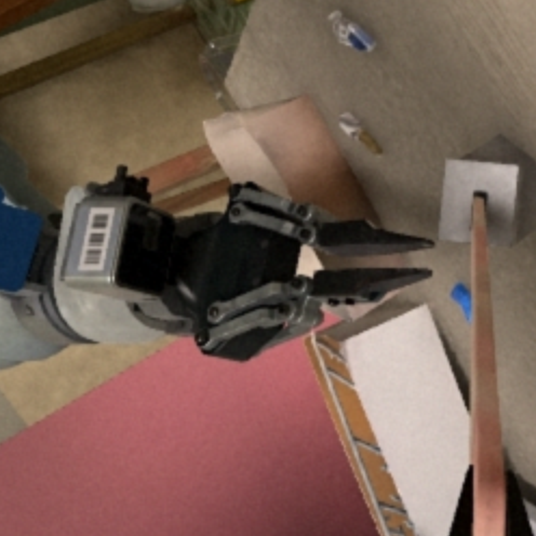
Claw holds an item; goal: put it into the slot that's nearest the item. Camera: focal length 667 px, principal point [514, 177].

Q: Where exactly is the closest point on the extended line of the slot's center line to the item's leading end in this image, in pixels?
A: [477, 211]
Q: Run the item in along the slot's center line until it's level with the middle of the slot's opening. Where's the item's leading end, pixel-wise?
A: [478, 212]
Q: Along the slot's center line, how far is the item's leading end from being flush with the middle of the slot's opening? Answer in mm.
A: Hard to tell from nearly end-on: roughly 0 to 13 mm. A look from the side would help.
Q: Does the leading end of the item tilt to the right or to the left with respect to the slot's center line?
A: Left
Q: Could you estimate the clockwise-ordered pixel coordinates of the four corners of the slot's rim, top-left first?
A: [473, 190], [487, 191], [483, 233], [469, 231]
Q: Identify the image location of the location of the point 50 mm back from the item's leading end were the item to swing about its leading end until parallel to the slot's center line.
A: [456, 212]
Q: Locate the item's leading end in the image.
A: [477, 212]
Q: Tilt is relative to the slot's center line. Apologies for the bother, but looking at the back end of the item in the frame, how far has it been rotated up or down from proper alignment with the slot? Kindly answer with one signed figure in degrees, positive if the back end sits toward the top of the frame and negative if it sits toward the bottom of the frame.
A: -13.0°
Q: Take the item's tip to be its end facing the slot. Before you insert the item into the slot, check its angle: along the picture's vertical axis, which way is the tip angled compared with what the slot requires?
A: Up
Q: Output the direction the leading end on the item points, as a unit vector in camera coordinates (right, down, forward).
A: [-0.06, -0.17, 0.98]
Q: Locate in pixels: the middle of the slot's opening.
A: [478, 211]
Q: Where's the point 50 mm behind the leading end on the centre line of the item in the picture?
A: [478, 249]
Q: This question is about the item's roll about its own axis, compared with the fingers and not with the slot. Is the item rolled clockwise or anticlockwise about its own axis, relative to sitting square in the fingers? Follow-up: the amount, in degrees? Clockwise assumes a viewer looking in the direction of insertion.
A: Anticlockwise, 0.8 degrees
